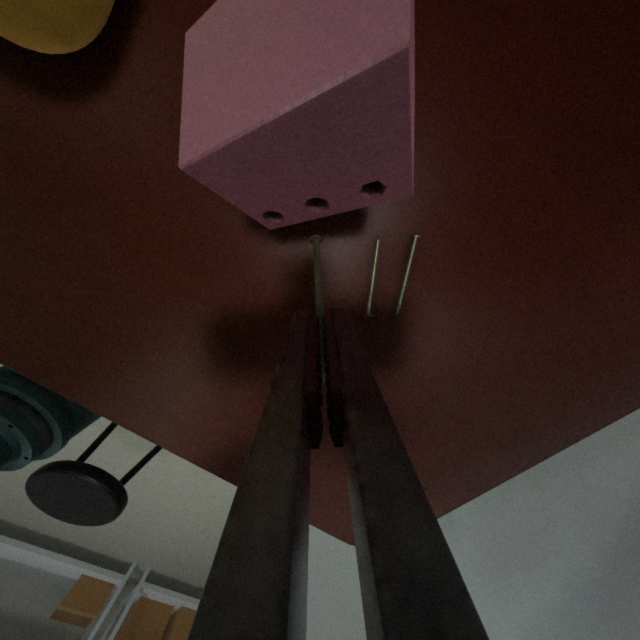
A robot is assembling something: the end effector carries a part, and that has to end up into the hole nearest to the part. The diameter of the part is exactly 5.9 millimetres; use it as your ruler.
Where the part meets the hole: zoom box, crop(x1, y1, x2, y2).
crop(220, 150, 370, 300)
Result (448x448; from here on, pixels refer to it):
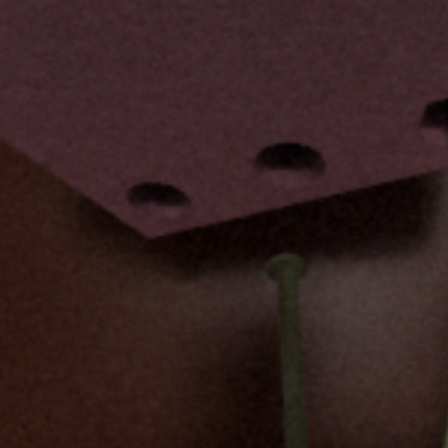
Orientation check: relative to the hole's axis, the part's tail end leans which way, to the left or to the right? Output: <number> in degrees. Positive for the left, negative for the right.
-4
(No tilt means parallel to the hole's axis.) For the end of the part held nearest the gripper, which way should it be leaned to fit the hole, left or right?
left
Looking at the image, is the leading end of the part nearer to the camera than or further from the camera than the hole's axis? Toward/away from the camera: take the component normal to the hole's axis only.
further
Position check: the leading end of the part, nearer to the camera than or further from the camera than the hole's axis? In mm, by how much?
further, 4 mm
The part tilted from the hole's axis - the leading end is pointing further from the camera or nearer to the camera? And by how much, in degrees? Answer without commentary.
further, 10°
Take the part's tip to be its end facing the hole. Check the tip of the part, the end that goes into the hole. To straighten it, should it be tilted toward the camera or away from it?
Toward the camera
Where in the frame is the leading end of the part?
(287, 265)
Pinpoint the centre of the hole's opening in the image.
(289, 166)
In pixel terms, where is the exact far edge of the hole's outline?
(289, 187)
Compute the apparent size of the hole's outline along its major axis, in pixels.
73 px
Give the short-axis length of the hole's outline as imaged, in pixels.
44 px
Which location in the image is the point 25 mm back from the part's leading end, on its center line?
(296, 429)
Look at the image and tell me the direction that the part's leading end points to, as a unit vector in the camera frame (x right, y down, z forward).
[-0.05, -0.98, 0.20]
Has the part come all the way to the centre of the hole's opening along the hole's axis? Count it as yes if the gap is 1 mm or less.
no
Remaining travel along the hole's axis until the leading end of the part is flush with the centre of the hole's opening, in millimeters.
12 mm
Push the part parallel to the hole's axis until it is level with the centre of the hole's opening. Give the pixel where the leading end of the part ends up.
(289, 182)
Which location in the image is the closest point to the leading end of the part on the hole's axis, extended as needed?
(287, 253)
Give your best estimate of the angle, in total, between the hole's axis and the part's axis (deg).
11°
